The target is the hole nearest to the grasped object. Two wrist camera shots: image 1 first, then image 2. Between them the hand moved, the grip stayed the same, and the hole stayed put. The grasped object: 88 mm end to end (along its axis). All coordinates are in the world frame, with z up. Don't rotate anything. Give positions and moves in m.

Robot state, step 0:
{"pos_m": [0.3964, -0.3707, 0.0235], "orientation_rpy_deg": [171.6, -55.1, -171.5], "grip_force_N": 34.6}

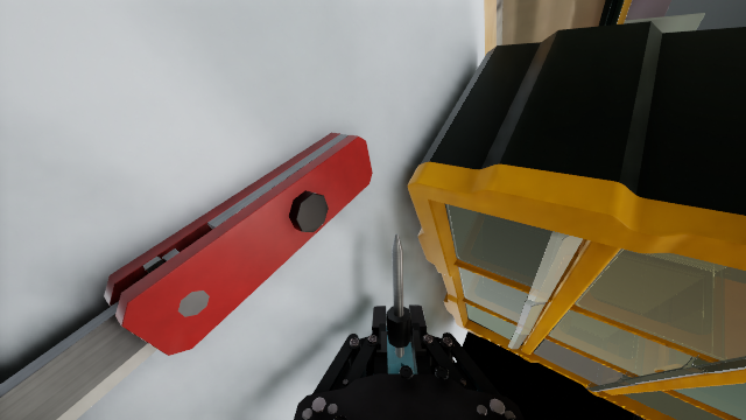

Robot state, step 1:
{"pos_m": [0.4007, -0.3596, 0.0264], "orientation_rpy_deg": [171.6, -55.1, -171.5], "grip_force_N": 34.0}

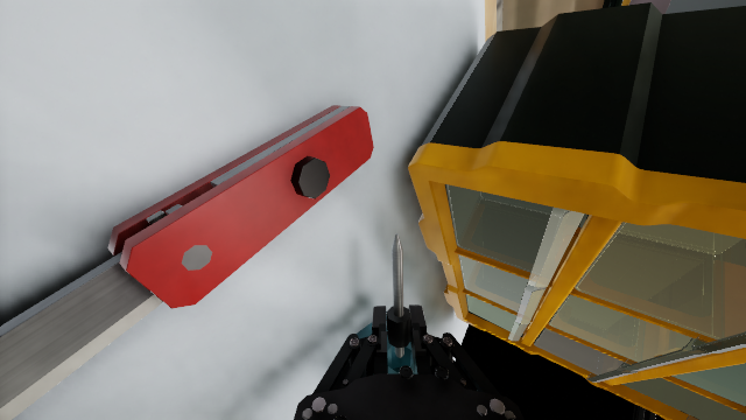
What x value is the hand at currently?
0.4007 m
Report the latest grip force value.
34.0 N
